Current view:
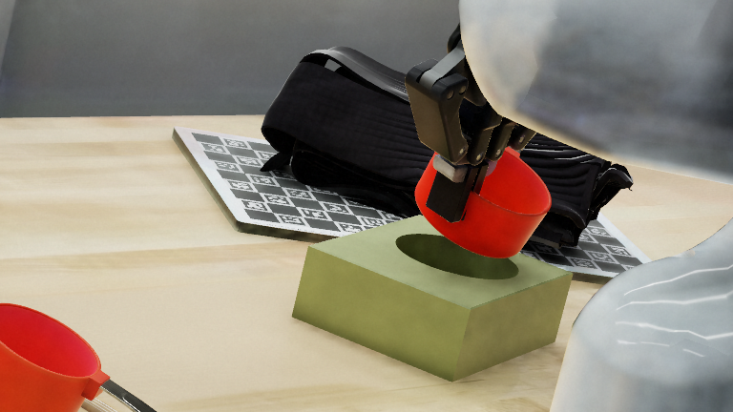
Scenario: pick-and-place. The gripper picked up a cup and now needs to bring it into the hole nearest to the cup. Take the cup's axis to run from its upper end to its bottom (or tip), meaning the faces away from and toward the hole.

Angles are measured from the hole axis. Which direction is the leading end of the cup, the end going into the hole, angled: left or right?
left
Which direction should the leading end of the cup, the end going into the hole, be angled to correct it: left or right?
right
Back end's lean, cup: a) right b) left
a
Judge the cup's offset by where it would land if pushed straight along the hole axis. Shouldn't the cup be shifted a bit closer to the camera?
Yes
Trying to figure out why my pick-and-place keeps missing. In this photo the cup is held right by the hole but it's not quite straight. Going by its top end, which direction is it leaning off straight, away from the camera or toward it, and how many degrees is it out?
Toward the camera, 12°
